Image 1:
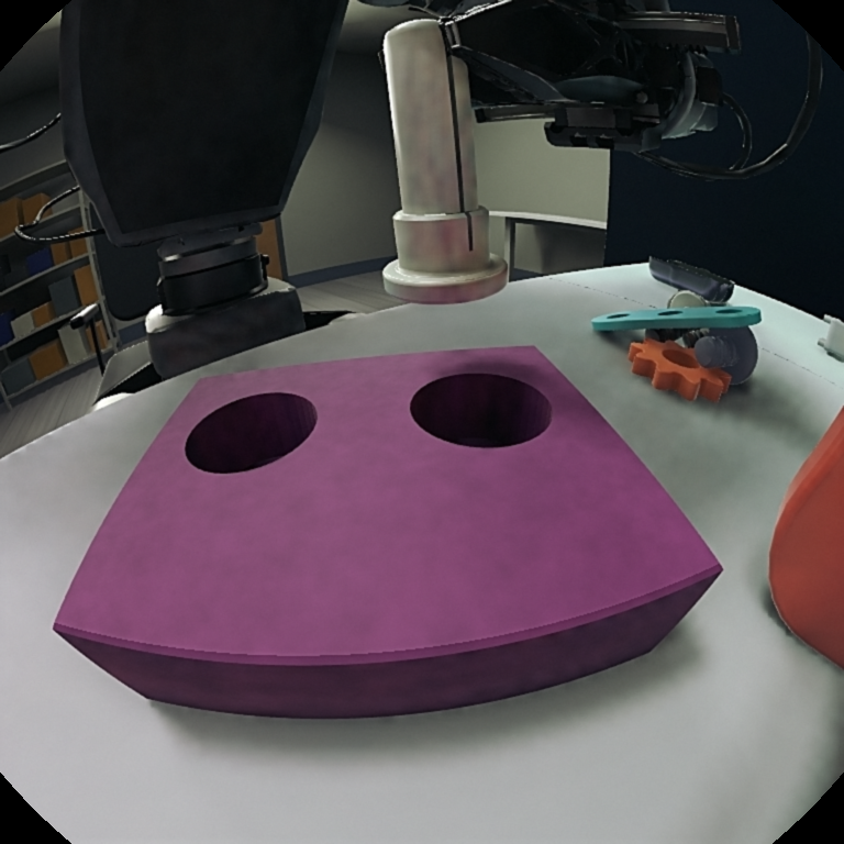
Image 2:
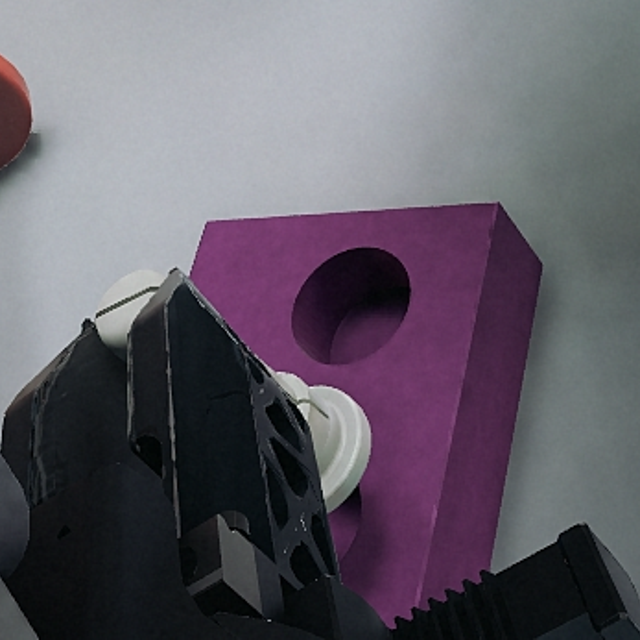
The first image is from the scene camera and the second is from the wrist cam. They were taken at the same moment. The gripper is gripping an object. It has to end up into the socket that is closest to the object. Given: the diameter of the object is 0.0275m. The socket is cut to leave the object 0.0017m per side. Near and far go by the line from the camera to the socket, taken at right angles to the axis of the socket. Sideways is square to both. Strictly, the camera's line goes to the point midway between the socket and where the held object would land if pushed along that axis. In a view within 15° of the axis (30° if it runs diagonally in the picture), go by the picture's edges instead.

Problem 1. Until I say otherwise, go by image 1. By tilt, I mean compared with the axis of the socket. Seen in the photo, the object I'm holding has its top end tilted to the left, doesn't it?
Yes
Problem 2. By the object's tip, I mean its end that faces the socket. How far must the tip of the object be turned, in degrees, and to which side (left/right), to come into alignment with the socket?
2.9 degrees, left
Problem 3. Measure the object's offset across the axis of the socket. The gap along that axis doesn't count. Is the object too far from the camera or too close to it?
Too far from the camera, by 14 mm.
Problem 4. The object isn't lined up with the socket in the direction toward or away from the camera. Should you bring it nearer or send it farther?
Nearer
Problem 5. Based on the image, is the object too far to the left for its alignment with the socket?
Yes
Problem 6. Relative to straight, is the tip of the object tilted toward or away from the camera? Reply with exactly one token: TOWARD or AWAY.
AWAY
